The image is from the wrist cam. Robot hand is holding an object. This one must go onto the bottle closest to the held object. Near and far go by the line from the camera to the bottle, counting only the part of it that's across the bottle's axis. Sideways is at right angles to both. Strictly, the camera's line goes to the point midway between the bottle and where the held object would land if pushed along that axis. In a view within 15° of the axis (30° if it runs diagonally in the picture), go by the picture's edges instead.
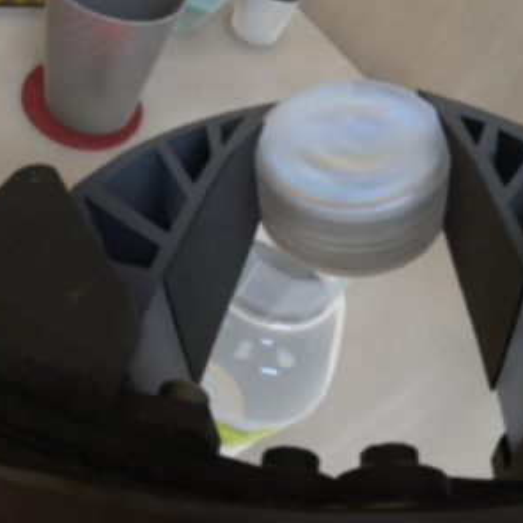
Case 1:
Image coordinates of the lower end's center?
(353, 201)

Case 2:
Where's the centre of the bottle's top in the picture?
(302, 224)

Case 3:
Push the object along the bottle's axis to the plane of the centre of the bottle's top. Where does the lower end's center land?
(326, 238)

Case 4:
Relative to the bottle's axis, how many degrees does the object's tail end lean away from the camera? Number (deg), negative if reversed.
-12

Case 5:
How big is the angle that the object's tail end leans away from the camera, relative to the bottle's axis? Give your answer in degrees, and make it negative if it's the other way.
-12

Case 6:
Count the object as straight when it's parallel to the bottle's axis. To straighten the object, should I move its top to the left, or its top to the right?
Top to the right

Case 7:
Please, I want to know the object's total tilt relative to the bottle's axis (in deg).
25 deg
